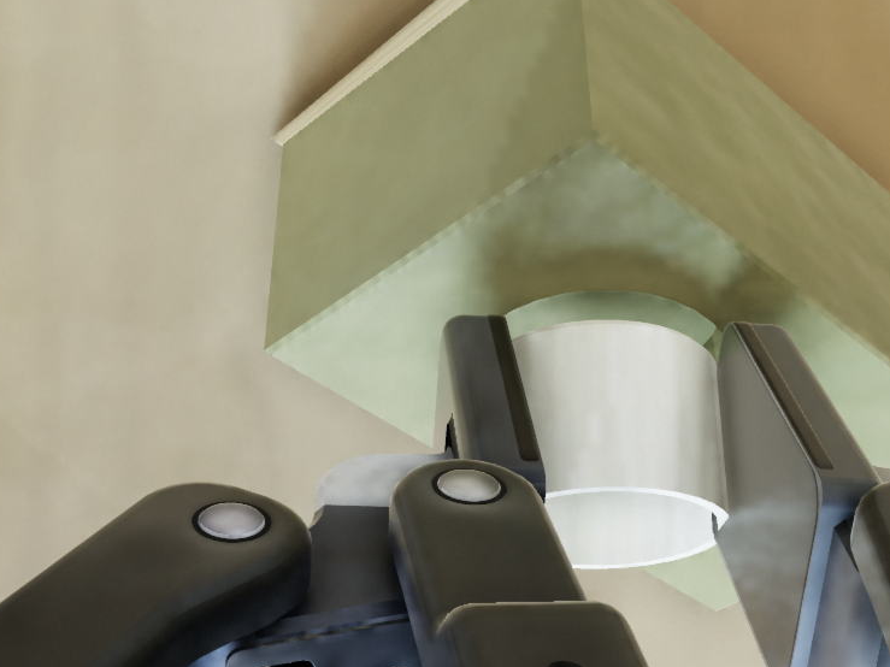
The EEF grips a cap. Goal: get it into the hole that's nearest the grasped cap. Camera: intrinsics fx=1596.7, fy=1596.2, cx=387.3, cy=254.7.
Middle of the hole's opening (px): (596, 377)
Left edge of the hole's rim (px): (460, 386)
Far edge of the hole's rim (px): (602, 454)
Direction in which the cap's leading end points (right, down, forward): [0.01, -0.88, 0.48]
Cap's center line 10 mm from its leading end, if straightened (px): (601, 443)
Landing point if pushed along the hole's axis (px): (591, 321)
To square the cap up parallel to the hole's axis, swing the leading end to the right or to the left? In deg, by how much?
1° left
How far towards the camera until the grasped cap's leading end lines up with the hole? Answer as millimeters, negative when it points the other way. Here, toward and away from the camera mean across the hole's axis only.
-10.4
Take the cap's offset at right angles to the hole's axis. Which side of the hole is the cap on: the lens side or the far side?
the lens side
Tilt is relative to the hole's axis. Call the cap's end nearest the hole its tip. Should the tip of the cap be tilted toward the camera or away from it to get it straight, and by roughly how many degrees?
Away from the camera, 13°
